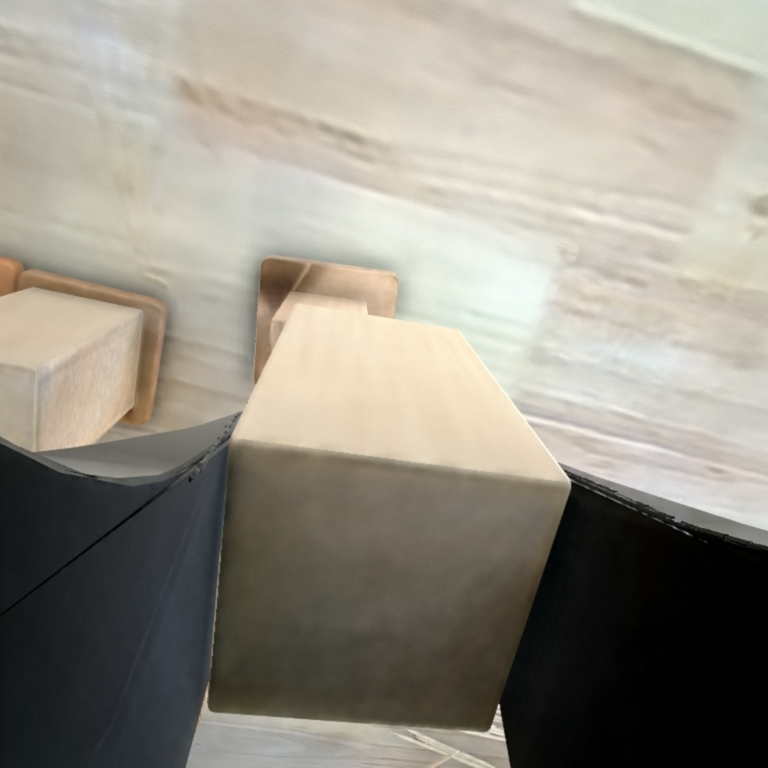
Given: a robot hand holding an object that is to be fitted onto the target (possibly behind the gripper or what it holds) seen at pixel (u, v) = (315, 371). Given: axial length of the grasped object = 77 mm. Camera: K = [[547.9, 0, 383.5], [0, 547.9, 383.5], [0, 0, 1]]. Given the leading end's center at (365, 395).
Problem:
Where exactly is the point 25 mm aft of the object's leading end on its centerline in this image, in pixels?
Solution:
(367, 436)
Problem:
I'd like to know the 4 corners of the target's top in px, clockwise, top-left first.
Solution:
(269, 318), (371, 331), (358, 421), (262, 410)
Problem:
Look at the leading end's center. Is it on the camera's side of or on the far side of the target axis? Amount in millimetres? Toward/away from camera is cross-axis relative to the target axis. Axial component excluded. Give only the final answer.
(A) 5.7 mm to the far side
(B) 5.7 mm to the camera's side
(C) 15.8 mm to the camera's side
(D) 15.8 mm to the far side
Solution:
B
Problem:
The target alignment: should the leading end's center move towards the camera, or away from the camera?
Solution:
away
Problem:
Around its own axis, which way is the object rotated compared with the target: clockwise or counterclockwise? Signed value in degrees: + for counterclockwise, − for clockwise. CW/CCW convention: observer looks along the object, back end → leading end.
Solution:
-1
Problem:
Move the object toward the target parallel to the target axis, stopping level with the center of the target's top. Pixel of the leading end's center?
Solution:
(363, 359)
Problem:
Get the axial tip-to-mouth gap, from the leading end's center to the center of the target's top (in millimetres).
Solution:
33.6 mm
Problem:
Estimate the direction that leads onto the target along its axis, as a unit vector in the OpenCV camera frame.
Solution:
[-0.05, -0.33, 0.94]
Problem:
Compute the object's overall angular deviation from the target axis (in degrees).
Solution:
0°
